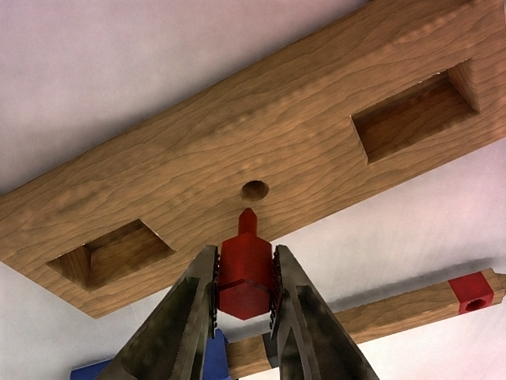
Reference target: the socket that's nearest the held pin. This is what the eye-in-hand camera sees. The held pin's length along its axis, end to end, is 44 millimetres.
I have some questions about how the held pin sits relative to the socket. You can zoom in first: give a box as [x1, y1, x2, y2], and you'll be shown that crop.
[200, 150, 340, 290]
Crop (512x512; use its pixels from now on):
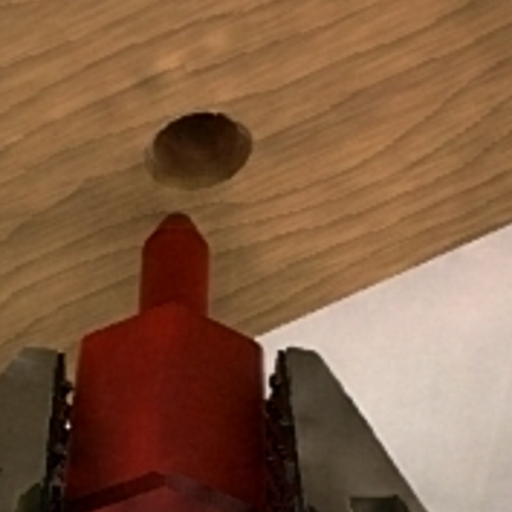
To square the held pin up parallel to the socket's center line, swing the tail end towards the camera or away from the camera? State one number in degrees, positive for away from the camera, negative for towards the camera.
11
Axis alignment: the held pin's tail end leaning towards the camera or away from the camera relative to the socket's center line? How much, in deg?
Towards, 11°
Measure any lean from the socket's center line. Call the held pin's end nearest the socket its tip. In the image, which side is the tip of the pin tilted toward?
Right
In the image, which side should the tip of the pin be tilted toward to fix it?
Left
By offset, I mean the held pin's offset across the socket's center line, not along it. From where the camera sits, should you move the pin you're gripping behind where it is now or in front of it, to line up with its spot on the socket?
In front
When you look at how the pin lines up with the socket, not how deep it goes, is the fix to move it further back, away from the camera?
No
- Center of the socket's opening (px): (198, 151)
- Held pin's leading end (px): (177, 222)
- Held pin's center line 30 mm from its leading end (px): (167, 435)
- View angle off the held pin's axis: 39°
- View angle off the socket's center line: 46°
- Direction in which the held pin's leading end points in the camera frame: [0.02, -0.60, 0.80]
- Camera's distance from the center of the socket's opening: 17.9 cm
